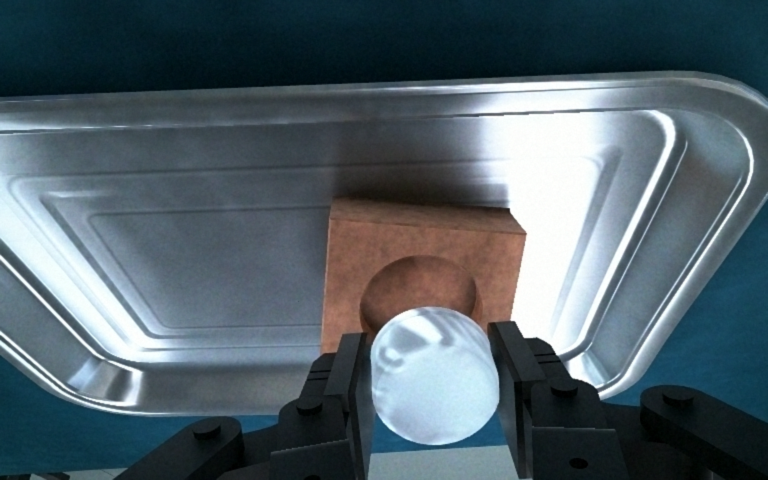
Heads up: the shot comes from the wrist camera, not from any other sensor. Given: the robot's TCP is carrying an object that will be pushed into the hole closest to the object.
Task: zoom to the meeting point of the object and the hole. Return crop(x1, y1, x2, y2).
crop(270, 210, 510, 450)
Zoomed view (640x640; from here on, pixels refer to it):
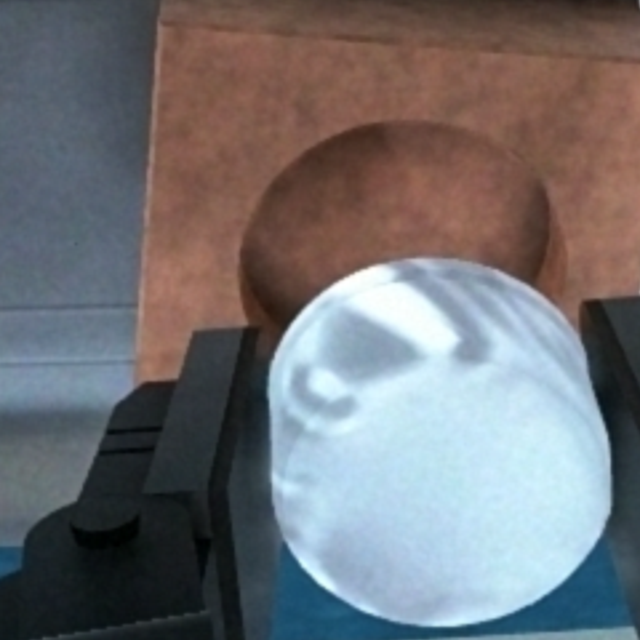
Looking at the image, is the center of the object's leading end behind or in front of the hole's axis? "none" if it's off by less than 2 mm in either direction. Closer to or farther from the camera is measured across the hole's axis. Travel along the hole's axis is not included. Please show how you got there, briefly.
Leading end at [428, 394], hole at [403, 272]
Gap along the axis ≈ 19.9 mm
Pushed straight in, it lands at [408, 299]
Its miss has a component of 27.8 px away from the viewer
Scale that way ≈ 7.97 px/mm
Offset = 27.8 / 7.97 = 3.5 mm
Answer: Behind
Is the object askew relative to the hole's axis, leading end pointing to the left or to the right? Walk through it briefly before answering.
Leading end at [428, 394]
10 mm back along its center line: [434, 455]
If it were straight, that would be at [440, 451]
The difference has a component of 7.4 px to the left
At about 10.65 px/mm, that's 7.4 / 10.65 = 0.7 mm
Its tail end leans asin(0.7 / 10) = 4° that way, so its leading end points to the right
Answer: Right
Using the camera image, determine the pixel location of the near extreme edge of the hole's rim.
[371, 122]
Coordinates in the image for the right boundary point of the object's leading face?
[590, 368]
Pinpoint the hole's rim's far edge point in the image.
[432, 411]
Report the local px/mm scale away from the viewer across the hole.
8.0
